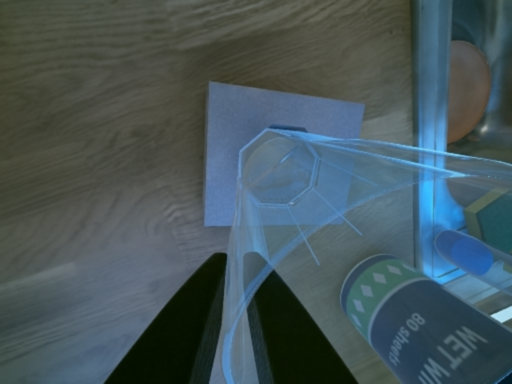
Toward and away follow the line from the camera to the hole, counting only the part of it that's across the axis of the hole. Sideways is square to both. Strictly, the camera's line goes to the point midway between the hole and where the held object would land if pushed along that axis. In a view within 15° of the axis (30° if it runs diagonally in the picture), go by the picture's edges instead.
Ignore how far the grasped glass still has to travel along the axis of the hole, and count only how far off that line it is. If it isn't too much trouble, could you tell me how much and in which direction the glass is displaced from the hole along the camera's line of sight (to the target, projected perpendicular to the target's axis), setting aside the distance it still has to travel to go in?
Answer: 9 mm toward the camera

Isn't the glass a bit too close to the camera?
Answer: Yes

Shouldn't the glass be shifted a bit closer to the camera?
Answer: No

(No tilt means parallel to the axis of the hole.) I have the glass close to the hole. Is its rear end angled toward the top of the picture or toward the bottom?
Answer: Bottom

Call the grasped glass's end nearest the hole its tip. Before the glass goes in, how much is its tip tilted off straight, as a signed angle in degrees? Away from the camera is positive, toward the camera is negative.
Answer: +3°

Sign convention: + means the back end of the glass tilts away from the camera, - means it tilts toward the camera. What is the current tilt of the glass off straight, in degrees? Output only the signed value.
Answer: -3
